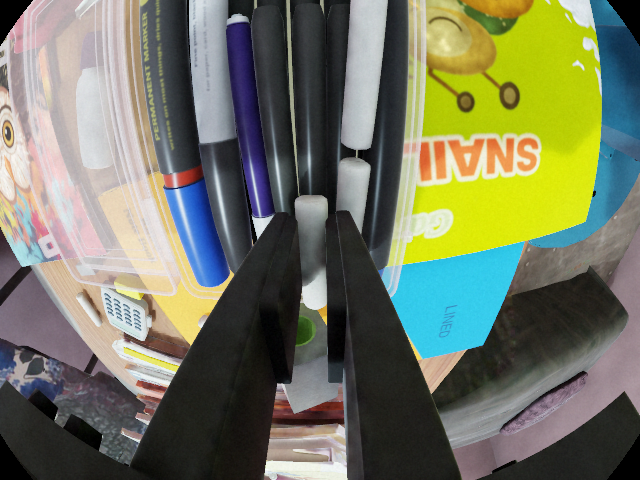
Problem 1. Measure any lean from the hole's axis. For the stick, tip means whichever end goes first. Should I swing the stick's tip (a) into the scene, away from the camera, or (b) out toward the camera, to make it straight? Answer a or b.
a

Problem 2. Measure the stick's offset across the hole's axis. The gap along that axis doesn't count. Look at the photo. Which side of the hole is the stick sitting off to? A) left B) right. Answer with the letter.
B

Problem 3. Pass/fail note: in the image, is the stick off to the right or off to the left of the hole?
Off to the right

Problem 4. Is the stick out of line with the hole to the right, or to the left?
right
